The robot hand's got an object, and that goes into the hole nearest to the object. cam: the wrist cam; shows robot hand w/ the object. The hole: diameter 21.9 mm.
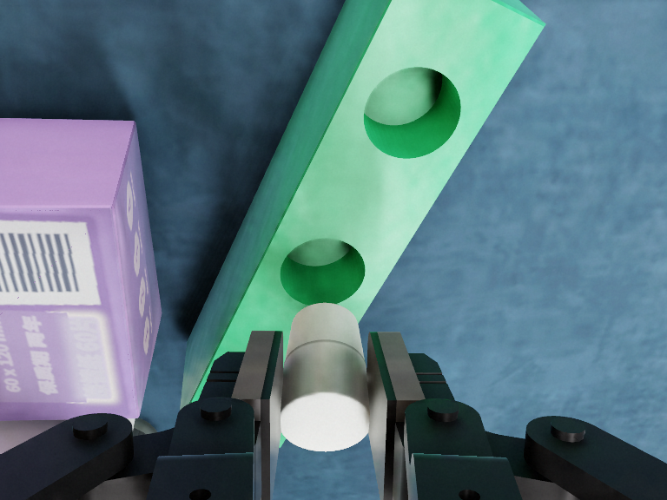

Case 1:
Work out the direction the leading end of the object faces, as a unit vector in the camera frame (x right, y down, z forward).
[-0.01, -0.62, 0.79]
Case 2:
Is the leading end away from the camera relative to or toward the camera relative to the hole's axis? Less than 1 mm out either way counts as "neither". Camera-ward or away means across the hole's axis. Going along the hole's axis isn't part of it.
away
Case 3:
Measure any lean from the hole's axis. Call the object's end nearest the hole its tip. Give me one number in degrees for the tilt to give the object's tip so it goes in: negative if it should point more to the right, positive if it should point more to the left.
+5.4°
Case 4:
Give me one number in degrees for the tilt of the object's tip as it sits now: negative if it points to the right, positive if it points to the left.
-5.4°
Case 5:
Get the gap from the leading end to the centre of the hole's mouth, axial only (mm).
11 mm
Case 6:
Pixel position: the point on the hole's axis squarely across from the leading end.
(326, 301)
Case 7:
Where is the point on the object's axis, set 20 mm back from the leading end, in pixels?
(324, 388)
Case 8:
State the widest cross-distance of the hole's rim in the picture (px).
85 px
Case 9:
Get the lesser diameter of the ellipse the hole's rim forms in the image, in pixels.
67 px
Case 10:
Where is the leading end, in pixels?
(324, 326)
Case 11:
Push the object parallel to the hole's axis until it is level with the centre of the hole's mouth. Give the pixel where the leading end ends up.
(320, 297)
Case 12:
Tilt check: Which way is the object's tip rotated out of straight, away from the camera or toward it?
The tip is rotated 2.3° toward the camera.
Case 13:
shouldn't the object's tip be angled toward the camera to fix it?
no
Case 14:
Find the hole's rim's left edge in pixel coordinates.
(280, 279)
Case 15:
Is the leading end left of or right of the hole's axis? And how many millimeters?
left, 1 mm
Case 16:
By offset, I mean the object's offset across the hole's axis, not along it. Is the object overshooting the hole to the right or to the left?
left
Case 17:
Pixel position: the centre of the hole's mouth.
(322, 273)
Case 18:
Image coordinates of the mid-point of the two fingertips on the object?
(325, 385)
